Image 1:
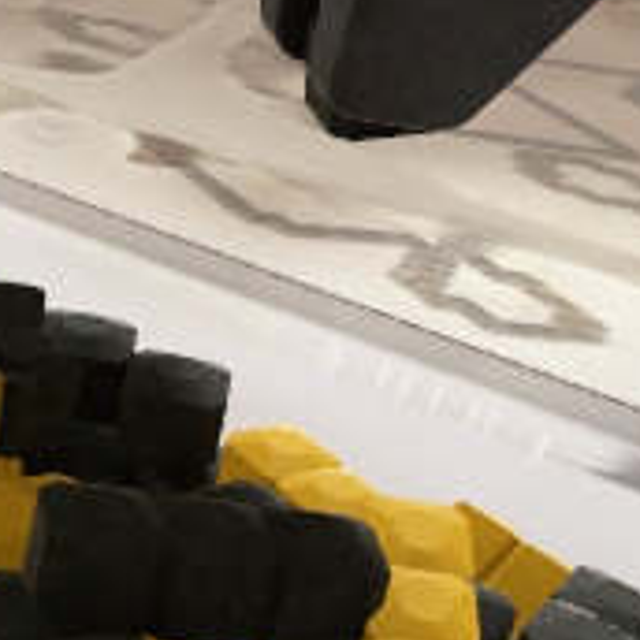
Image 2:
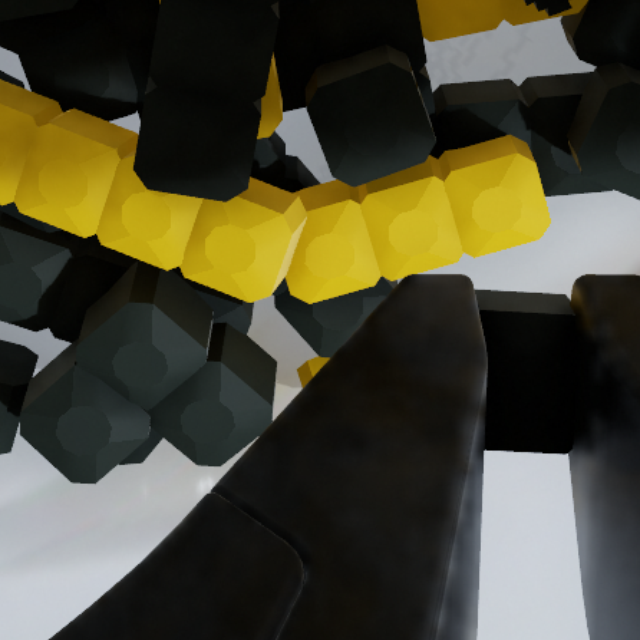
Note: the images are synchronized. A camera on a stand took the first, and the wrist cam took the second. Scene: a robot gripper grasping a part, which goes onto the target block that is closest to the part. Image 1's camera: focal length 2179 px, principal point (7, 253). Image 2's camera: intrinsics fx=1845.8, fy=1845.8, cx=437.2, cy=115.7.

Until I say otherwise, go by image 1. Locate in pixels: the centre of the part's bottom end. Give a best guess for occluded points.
(373, 112)

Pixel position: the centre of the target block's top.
(338, 484)

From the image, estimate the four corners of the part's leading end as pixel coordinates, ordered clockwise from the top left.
(299, 93), (410, 82), (451, 131), (335, 143)

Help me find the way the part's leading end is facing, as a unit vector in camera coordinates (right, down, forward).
[0.03, 0.87, 0.48]

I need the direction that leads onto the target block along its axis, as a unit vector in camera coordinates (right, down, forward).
[-0.13, 0.90, 0.41]

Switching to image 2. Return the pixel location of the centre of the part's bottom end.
(514, 357)

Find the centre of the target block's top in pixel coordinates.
(414, 232)

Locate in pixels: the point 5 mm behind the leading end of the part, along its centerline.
(521, 376)

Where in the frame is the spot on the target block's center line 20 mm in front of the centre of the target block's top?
(437, 331)

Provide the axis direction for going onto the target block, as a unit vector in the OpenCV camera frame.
[-0.09, -0.27, 0.96]

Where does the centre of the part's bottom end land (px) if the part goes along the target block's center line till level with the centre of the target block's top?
(467, 212)

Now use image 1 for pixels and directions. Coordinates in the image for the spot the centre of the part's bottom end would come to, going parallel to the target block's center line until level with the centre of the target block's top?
(298, 456)

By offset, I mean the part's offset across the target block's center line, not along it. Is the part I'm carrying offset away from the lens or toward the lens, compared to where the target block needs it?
It's offset away from the lens.

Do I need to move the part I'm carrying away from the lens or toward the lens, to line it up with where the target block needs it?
I need to move it toward the lens.

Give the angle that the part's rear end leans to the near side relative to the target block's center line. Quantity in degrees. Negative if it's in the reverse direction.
+7
